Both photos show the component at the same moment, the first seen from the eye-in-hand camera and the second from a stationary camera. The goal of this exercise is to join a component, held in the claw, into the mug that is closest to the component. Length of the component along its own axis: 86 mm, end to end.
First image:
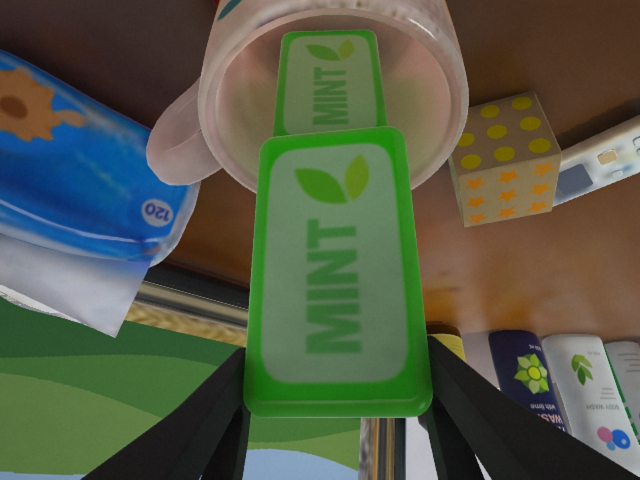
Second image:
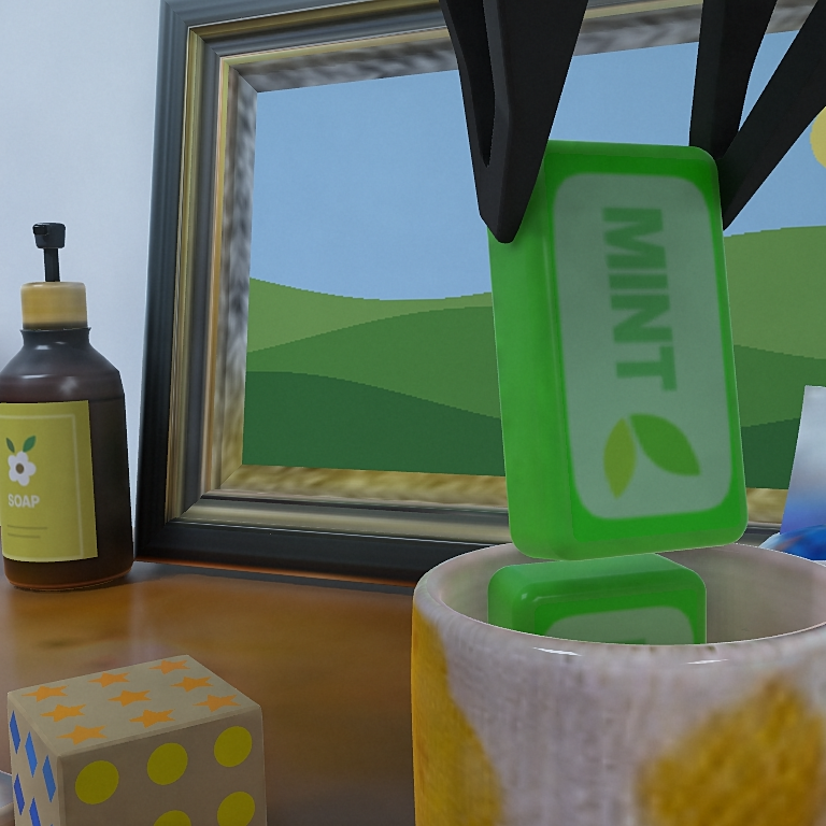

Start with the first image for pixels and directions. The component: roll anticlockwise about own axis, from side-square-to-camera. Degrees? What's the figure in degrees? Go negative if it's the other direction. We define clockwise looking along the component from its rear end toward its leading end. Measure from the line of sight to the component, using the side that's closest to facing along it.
6

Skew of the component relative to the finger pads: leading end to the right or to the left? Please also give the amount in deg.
1° right

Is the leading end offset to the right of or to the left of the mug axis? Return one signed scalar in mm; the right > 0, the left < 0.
0

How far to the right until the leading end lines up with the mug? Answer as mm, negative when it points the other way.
0

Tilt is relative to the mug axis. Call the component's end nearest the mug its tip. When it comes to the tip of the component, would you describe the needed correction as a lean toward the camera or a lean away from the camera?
Away

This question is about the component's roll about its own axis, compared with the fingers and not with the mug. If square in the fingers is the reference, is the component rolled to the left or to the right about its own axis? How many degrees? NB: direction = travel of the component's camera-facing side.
6° left
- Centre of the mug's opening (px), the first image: (332, 135)
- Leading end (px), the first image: (333, 147)
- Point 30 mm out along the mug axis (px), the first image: (333, 201)
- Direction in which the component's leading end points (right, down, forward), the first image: [0.00, -0.92, 0.40]
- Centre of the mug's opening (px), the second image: (632, 580)
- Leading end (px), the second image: (630, 551)
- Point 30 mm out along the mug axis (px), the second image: (632, 440)
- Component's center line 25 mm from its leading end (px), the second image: (621, 434)
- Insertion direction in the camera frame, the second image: [0.03, 0.99, 0.10]
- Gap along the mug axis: 6 mm
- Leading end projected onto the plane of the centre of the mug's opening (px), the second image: (630, 580)
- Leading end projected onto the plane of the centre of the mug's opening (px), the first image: (333, 135)
